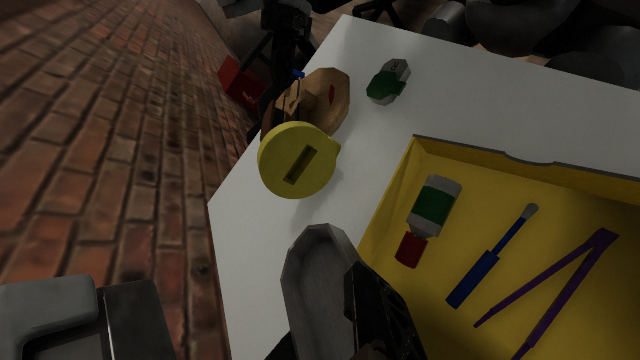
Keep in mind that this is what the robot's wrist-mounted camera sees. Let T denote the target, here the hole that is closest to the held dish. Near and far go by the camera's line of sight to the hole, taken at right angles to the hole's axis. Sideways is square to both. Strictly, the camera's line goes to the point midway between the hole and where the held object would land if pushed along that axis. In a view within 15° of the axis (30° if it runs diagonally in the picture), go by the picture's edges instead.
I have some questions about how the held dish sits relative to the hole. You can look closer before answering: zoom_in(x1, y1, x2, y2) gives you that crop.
zoom_in(150, 60, 450, 360)
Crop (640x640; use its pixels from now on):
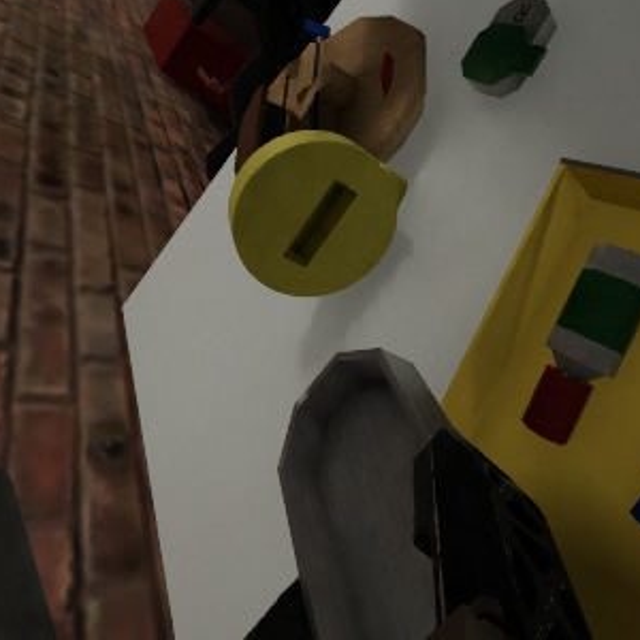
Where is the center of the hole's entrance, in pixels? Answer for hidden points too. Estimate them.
[320, 225]
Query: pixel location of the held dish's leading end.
[332, 385]
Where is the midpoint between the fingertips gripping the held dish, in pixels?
[378, 504]
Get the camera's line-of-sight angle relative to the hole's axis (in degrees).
28
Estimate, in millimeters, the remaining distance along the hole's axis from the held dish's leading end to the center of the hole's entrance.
Can't tell exactly at this size: about 134 to 167 mm. A closer look would help.
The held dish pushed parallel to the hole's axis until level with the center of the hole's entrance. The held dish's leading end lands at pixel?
[269, 233]
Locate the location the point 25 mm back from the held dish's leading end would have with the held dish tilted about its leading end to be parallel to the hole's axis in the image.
[352, 433]
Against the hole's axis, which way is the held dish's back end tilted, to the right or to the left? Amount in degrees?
1° left
